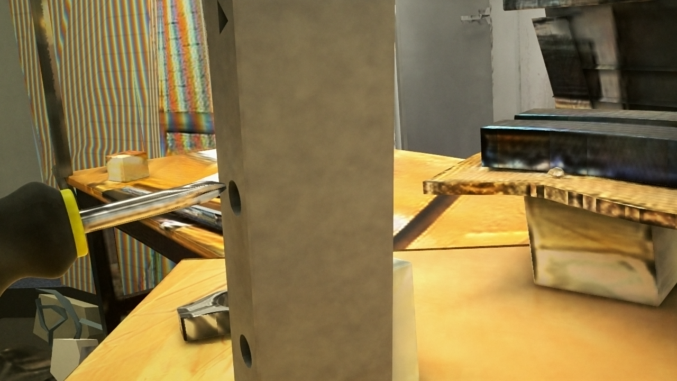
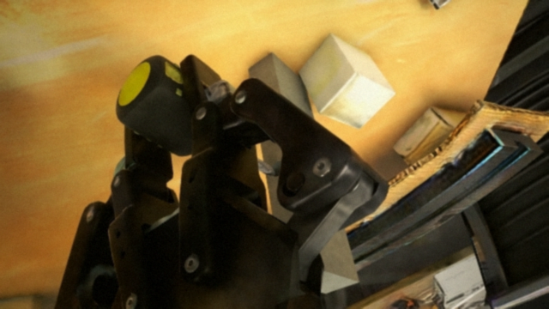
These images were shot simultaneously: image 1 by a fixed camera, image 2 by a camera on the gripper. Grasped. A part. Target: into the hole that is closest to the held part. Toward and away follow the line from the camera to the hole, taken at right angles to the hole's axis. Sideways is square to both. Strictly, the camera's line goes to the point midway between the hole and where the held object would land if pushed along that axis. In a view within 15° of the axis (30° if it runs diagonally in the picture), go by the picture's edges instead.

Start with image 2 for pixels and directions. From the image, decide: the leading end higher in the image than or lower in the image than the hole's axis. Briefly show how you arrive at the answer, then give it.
Leading end at (274, 174), hole at (277, 168)
Gap along the axis ≈ 2.6 mm
Pushed straight in, it lands at (276, 175)
Its miss has a component of 6.4 px toward the bottom of the picture
Scale that way ≈ 1.66 px/mm
Offset = 6.4 / 1.66 = 3.9 mm
=> Lower
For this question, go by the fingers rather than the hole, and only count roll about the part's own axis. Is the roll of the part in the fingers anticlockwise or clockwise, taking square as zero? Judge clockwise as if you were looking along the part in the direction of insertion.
Clockwise
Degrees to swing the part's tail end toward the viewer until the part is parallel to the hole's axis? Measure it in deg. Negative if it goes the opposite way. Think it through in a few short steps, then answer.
If it were straight, the part would be seen about 43° from end-on
It's seen about 47° from end-on
Its tail end leans 47 - 43 = 4° away from the viewer, so its leading end points toward the viewer
=> +4
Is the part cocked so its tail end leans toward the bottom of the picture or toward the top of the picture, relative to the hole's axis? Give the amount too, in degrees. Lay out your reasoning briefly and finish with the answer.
Leading end at (274, 174)
50 mm back along its center line: (214, 135)
If it were straight, that would be at (214, 140)
The difference has a component of 4.4 px toward the top of the picture
At about 1.98 px/mm, that's 4.4 / 1.98 = 2.2 mm
Its tail end leans asin(2.2 / 50) = 3° that way, so its leading end points toward the bottom of the picture
=> 3° up
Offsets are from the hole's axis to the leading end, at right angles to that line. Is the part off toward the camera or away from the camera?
toward the camera
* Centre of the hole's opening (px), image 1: (234, 198)
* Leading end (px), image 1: (225, 186)
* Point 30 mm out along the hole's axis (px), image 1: (119, 220)
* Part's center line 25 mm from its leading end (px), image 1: (129, 210)
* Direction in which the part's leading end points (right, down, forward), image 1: [0.89, -0.24, 0.39]
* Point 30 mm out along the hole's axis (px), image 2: (244, 149)
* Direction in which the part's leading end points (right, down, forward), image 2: [0.61, 0.43, 0.66]
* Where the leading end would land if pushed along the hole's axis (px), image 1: (235, 184)
